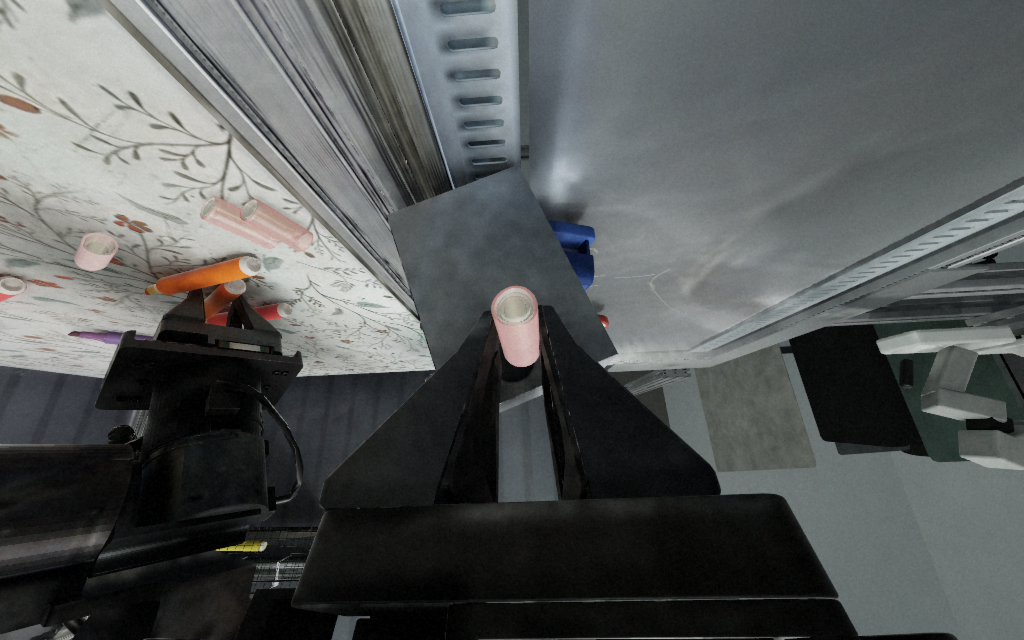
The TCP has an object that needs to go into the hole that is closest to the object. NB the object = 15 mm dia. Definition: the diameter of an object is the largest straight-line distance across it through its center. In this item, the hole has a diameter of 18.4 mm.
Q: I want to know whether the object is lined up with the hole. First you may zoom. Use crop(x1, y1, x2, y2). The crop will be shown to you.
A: crop(450, 290, 590, 430)
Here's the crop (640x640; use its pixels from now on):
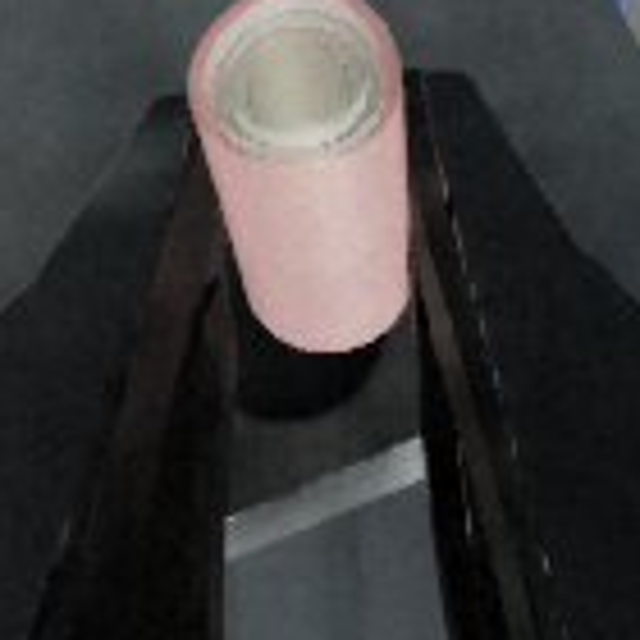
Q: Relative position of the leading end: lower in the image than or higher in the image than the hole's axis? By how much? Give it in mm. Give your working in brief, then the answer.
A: Leading end at (328, 273), hole at (285, 321)
Gap along the axis ≈ 6.0 mm
Pushed straight in, it lands at (331, 288)
Its miss has a component of 32.3 px up in the image
Scale that way ≈ 10.63 px/mm
Offset = 32.3 / 10.63 = 3.0 mm
So: Higher, 3.0 mm
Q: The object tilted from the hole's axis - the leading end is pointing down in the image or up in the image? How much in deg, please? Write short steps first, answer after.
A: Leading end at (328, 273)
30 mm back along its center line: (300, 106)
If it were straight, that would be at (306, 172)
The difference has a component of 68.0 px up in the image
At about 13.43 px/mm, that's 68.0 / 13.43 = 5.1 mm
Its back end leans asin(5.1 / 30) = 10° that way, so its leading end points down in the image
So: Down, 10 degrees
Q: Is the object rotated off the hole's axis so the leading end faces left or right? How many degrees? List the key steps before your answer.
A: Leading end at (328, 273)
30 mm back along its center line: (300, 106)
If it were straight, that would be at (306, 172)
The difference has a component of 5.8 px left
At about 14.16 px/mm, that's 5.8 / 14.16 = 0.4 mm
Its back end leans asin(0.4 / 30) = 1° that way, so its leading end points right
So: Right, 1 degree
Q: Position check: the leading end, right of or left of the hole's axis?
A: Right
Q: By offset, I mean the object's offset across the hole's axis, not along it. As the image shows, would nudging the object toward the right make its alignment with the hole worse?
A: Yes
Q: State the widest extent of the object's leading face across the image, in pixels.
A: 168 px
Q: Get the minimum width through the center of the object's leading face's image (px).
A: 154 px
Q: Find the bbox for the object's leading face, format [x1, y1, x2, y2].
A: [244, 197, 412, 352]
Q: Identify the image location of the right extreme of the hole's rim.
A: (385, 319)
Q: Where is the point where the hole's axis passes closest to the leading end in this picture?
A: (280, 307)
